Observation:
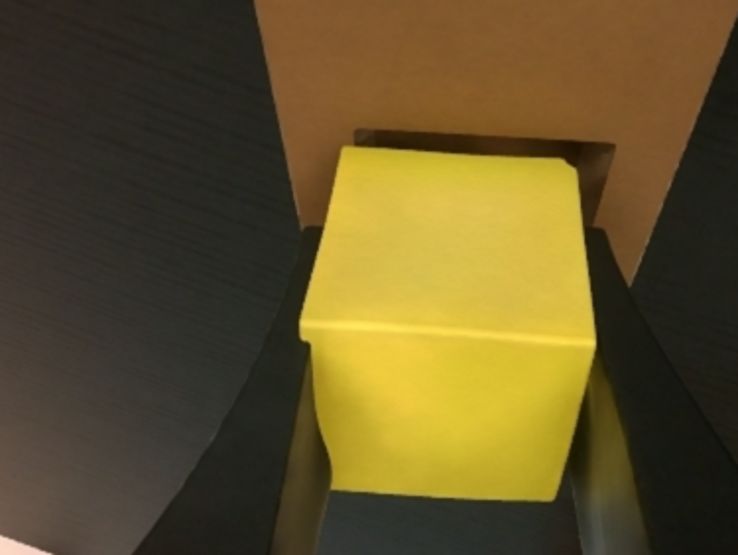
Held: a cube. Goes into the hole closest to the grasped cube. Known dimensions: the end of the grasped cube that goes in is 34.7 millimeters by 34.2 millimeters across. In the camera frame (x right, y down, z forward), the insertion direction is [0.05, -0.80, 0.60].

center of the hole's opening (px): (476, 211)
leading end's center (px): (452, 237)
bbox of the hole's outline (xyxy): [350, 127, 617, 279]
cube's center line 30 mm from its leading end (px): (447, 390)
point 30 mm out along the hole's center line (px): (469, 386)
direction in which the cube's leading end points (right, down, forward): [0.01, -0.63, 0.78]
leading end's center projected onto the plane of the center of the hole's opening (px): (453, 212)
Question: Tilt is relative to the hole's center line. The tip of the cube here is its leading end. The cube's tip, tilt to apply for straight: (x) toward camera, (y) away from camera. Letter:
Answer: x
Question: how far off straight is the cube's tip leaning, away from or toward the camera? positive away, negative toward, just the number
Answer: +15°
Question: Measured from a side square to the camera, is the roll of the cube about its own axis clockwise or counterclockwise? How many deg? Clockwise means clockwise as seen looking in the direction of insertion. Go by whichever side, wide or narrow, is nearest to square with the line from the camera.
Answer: clockwise, 2 degrees
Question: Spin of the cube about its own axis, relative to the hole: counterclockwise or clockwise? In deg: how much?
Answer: clockwise, 1 degree
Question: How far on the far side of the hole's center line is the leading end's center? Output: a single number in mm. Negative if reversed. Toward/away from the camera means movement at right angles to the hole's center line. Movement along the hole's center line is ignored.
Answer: 0
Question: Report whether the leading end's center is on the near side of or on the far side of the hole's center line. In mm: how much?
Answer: 0 mm
